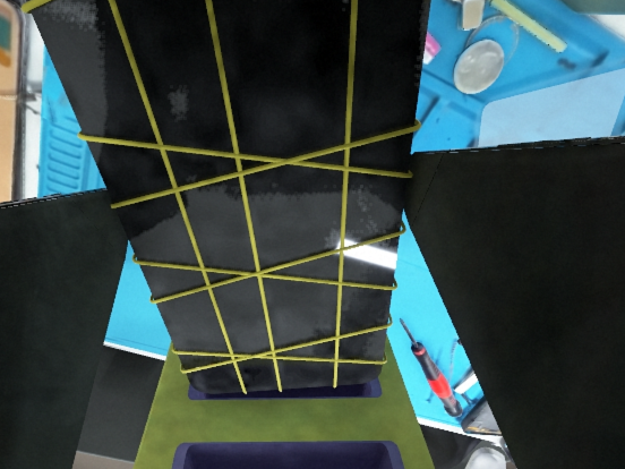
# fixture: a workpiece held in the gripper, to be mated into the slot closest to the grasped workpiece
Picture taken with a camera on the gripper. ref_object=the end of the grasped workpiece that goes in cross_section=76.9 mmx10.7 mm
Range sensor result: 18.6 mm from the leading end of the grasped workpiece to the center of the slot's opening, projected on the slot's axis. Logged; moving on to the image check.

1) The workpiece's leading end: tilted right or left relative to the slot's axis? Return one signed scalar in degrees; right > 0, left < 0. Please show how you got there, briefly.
Leading end at (286, 382)
50 mm back along its center line: (273, 292)
If it were straight, that would be at (287, 290)
The difference has a component of 14.4 px left
At about 3.1 px/mm, that's 14.4 / 3.1 = 4.6 mm
Its rear end leans asin(4.6 / 50) = 5° that way, so its leading end points right
So: 5

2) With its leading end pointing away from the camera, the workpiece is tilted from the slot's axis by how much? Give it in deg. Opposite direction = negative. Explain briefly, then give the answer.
Leading end at (286, 382)
50 mm back along its center line: (273, 292)
If it were straight, that would be at (287, 290)
The difference has a component of 1.8 px closer to the camera
At about 2.09 px/mm, that's 1.8 / 2.09 = 0.9 mm
Its rear end leans asin(0.9 / 50) = 1° that way, so its leading end points farther from the camera
So: 1

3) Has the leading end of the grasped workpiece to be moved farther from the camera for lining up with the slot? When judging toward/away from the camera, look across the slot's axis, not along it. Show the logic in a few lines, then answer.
Leading end at (286, 382), slot at (284, 384)
Gap along the axis ≈ 18.6 mm
Pushed straight in, it lands at (285, 407)
Its miss has a component of 23.2 px closer to the camera
Scale that way ≈ 2.04 px/mm
Offset = 23.2 / 2.04 = 11.4 mm
So: yes

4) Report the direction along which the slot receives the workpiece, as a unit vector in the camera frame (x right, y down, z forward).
[0.01, 0.82, 0.58]
